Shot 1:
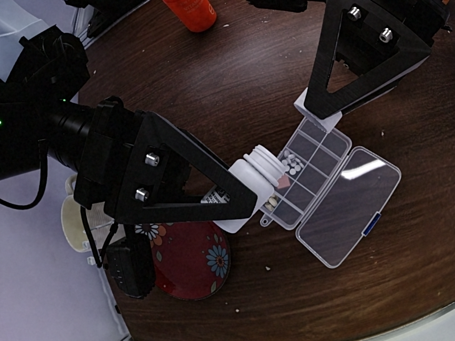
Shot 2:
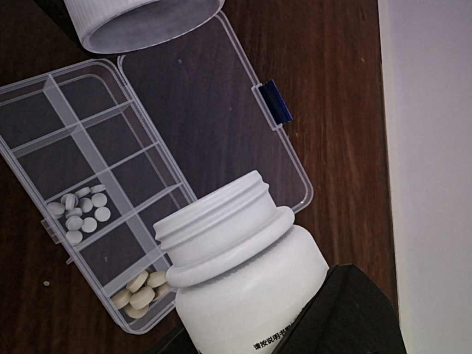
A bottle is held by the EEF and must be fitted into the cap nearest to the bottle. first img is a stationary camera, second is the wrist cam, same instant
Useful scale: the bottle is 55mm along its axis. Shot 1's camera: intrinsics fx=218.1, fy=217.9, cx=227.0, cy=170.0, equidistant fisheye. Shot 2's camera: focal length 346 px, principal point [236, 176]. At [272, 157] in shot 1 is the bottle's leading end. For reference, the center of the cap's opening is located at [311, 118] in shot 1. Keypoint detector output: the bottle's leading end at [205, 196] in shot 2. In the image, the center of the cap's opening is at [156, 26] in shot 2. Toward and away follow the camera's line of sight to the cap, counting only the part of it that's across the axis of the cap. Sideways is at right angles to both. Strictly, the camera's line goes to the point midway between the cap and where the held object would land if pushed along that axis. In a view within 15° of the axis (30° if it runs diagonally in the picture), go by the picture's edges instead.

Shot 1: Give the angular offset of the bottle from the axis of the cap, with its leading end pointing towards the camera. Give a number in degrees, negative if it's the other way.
-13

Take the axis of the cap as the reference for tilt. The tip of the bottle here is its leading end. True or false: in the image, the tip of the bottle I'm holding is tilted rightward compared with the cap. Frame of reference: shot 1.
True

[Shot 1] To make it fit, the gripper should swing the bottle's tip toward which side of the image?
Left
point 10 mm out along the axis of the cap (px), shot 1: [301, 130]
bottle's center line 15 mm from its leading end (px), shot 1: [257, 174]
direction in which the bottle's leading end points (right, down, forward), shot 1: [0.67, -0.74, -0.08]
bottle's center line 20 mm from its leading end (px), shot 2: [249, 278]
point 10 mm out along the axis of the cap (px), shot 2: [174, 75]
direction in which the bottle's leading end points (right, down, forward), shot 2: [-0.47, -0.88, 0.00]
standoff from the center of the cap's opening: 36.0 mm
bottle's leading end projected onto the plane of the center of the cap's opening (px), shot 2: [142, 28]
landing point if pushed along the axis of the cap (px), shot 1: [307, 115]

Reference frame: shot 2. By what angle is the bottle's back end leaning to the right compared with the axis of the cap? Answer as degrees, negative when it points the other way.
7

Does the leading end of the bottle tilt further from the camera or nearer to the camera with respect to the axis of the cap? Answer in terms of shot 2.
further

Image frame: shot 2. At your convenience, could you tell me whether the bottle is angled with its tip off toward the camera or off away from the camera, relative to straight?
Away
